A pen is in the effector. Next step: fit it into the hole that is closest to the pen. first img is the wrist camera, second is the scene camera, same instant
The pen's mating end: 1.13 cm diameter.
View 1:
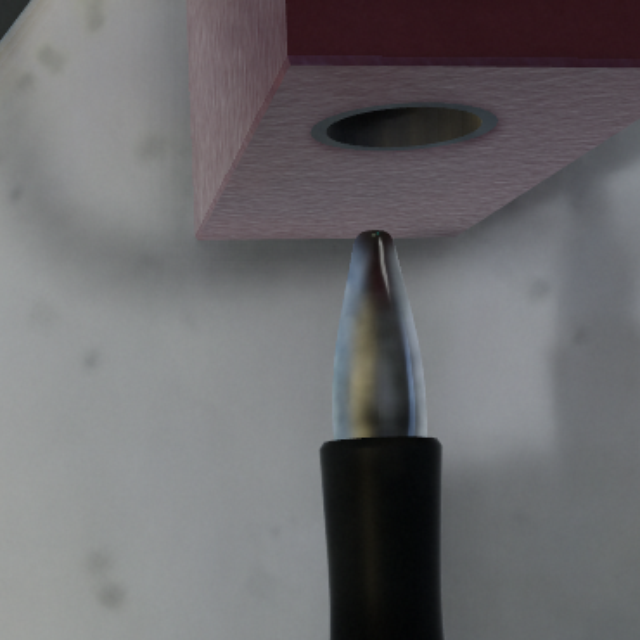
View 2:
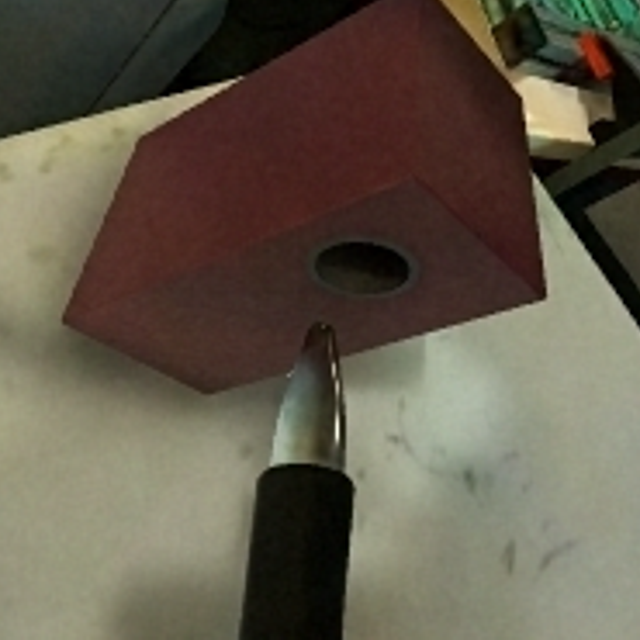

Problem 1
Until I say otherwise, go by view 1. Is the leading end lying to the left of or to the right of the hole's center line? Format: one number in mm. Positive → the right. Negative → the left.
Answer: -3.0

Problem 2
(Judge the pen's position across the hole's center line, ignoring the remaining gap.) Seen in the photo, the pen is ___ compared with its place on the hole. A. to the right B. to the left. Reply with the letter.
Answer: B

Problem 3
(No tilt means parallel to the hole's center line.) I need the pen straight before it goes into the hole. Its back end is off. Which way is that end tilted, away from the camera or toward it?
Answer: Toward the camera.

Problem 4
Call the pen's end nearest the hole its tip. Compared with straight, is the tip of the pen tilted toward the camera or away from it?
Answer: The tip is tilted 2.7° away from the camera.

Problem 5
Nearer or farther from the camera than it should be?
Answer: farther

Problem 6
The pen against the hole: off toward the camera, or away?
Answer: away

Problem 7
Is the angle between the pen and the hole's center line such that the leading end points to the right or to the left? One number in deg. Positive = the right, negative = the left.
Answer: -0.6
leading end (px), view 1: (373, 233)
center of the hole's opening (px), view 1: (403, 128)
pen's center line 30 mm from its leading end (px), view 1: (386, 559)
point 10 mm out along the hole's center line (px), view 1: (406, 242)
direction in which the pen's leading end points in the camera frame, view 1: [-0.04, -1.00, -0.01]
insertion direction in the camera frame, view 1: [-0.04, -1.00, -0.05]
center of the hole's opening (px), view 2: (362, 269)
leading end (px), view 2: (321, 326)
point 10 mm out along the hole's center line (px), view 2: (356, 336)
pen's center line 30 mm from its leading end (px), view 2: (295, 597)
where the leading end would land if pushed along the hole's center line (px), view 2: (329, 272)
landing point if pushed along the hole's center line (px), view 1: (370, 141)

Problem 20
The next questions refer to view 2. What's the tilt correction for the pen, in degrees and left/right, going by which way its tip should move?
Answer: 1.9° right
